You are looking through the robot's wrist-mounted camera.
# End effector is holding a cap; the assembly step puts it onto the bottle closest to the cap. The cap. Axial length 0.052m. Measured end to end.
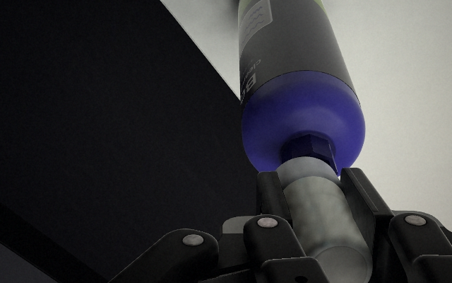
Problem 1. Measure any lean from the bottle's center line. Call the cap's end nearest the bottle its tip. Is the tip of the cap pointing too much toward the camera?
No

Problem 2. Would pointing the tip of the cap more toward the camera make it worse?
No

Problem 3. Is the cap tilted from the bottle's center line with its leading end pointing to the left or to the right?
left

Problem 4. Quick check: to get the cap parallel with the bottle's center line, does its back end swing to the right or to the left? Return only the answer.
left

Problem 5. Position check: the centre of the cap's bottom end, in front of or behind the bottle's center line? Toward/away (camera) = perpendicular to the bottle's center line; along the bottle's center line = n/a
in front

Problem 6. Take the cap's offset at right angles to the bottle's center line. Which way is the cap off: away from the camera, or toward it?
toward

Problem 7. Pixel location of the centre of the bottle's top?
[310, 173]

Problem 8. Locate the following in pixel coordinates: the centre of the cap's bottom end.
[302, 189]

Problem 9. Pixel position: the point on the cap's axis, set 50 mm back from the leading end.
[336, 269]

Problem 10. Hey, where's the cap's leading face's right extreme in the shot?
[338, 182]

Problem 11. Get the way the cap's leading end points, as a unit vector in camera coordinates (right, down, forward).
[-0.03, -0.32, 0.95]

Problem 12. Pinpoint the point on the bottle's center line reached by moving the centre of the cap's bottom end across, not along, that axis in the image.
[314, 192]

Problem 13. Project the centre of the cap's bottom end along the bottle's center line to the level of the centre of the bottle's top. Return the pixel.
[299, 170]
